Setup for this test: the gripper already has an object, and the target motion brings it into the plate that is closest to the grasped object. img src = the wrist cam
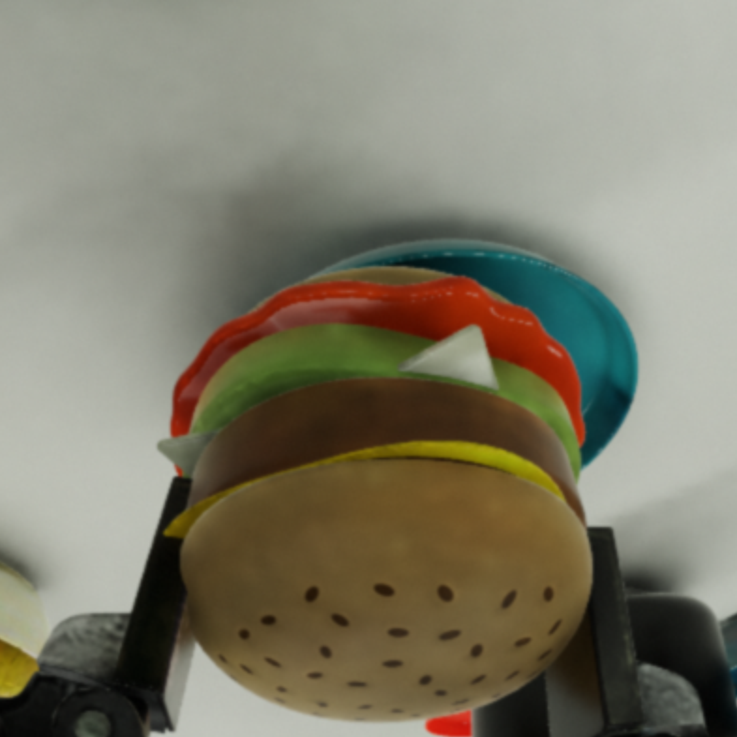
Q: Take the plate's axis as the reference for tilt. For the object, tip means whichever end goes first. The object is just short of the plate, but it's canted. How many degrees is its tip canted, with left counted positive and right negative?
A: -2°
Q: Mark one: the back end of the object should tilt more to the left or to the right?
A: right
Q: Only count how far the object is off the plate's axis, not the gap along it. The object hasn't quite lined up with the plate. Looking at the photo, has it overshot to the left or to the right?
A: It has overshot to the left.
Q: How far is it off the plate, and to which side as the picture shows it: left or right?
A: 10.0 mm to the left
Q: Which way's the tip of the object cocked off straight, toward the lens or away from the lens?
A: Away
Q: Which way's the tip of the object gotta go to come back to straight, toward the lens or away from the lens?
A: Toward
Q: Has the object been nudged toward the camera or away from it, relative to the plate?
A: Toward it
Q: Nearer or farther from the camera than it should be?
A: nearer
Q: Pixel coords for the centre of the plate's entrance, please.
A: (432, 425)
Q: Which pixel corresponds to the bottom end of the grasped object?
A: (382, 402)
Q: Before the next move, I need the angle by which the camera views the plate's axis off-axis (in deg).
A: 52°
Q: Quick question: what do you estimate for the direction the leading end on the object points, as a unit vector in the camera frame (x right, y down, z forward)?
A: [-0.01, -0.53, 0.85]
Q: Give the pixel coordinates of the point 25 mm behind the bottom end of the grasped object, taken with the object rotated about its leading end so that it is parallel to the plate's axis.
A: (393, 506)
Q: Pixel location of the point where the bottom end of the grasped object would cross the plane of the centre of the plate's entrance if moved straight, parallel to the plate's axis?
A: (380, 376)
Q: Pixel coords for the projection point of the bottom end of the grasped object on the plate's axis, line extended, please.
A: (436, 450)
